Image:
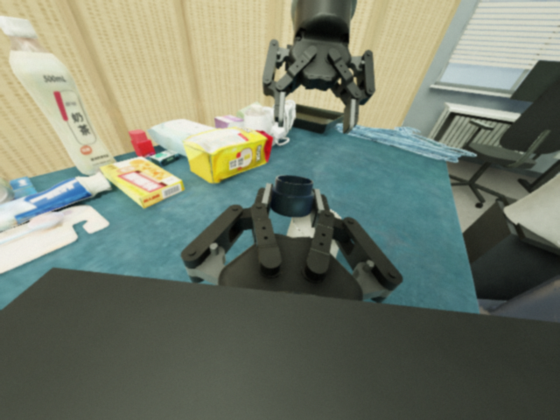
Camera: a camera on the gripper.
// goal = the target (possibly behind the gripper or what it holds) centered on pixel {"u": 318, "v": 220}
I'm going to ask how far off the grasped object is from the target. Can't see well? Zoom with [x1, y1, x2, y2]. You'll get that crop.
[200, 130, 400, 330]
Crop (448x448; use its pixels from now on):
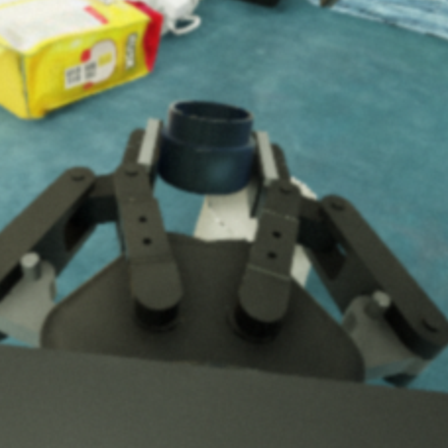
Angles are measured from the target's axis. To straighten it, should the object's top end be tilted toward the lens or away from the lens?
Toward the lens, 17 degrees.
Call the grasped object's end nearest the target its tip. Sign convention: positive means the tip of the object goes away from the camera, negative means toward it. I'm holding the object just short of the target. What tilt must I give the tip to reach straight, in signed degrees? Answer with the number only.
17
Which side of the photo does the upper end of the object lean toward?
The left.
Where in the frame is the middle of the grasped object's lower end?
(202, 177)
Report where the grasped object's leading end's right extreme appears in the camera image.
(247, 185)
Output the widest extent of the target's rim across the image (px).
115 px
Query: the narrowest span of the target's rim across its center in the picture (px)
73 px
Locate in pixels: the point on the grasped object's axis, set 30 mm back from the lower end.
(211, 112)
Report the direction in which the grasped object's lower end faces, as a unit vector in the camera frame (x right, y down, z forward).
[-0.11, 0.92, 0.39]
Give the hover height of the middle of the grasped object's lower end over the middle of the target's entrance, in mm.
8.8 mm
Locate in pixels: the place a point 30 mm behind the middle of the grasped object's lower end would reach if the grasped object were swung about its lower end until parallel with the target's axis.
(211, 120)
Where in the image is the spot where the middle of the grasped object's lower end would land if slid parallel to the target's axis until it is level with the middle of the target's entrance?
(199, 191)
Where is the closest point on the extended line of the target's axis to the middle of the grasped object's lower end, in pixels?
(268, 188)
